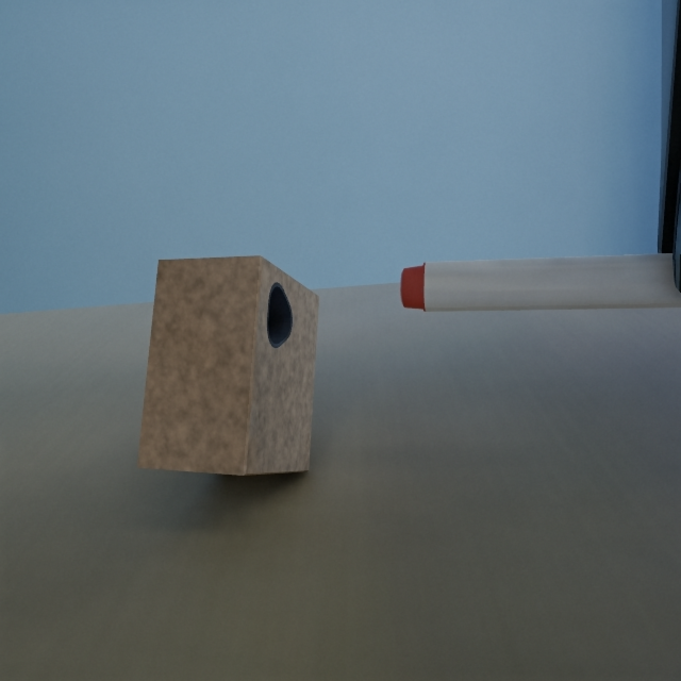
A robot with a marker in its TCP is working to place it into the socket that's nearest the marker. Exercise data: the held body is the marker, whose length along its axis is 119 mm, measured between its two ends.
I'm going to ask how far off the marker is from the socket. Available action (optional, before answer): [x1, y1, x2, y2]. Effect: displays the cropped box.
[200, 100, 610, 510]
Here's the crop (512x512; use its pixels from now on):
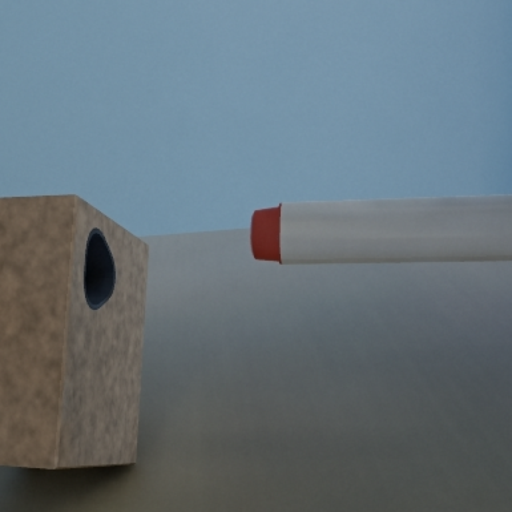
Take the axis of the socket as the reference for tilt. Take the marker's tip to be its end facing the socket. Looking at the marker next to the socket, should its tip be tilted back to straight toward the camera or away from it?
Its tip should be tilted back away from the camera.
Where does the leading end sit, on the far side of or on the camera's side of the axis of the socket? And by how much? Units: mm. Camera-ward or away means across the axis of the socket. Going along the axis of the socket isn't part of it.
3.6 mm to the far side
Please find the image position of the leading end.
(253, 235)
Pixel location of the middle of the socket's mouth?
(99, 270)
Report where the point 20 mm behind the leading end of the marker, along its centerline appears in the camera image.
(355, 233)
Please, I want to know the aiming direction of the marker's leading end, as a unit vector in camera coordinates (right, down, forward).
[-0.97, 0.00, 0.26]
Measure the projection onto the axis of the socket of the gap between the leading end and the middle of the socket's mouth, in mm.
32.2
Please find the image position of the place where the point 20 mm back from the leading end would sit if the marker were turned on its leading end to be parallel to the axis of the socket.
(354, 233)
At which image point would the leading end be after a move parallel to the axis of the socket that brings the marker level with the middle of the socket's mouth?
(105, 239)
